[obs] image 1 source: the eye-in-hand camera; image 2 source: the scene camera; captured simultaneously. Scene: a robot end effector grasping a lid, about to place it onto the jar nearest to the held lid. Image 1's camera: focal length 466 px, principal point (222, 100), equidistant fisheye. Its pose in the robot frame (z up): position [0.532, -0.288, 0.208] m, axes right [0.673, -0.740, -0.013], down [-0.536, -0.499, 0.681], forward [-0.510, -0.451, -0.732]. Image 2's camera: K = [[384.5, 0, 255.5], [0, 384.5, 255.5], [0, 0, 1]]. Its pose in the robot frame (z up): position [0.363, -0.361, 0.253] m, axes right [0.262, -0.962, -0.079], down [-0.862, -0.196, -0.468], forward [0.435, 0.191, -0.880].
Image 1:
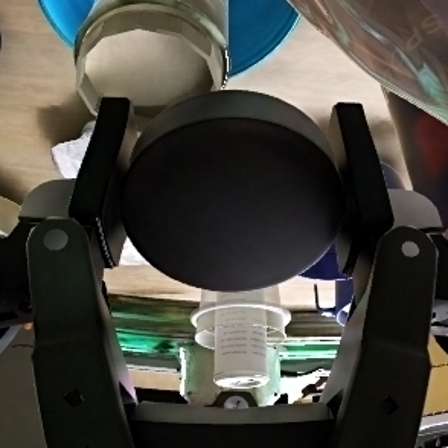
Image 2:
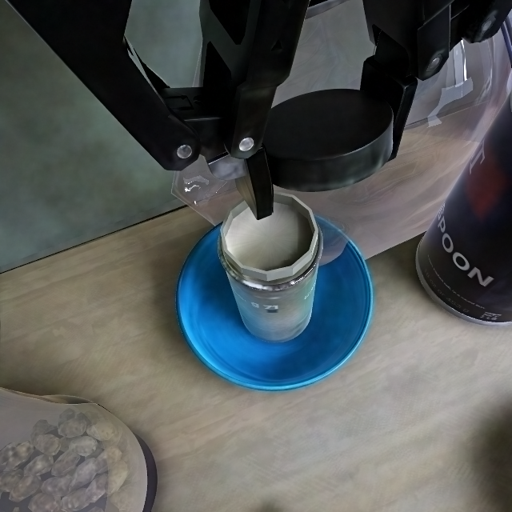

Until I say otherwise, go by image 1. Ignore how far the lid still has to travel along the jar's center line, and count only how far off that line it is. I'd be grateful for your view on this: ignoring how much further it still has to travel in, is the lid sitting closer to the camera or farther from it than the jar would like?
closer
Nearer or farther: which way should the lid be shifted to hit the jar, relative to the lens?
Farther
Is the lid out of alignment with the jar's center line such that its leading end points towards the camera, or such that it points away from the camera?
away
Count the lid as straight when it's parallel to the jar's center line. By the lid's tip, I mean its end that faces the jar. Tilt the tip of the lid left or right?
Left
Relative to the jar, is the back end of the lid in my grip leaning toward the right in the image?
No
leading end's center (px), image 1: (232, 185)
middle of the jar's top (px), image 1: (146, 86)
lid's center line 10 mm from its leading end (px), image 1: (232, 211)
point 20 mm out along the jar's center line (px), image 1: (136, 136)
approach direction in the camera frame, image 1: [0.01, -0.68, 0.73]
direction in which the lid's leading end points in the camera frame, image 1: [0.01, -0.43, 0.91]
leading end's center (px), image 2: (322, 150)
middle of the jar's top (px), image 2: (268, 229)
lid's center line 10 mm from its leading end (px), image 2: (319, 126)
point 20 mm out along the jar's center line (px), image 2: (266, 203)
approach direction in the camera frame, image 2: [0.08, 0.47, 0.88]
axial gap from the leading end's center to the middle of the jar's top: 36 mm
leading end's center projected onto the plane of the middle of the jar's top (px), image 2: (316, 205)
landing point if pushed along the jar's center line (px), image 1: (232, 86)
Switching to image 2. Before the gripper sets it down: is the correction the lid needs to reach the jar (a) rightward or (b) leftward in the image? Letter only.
b
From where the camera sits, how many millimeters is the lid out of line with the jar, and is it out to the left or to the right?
22 mm, to the right
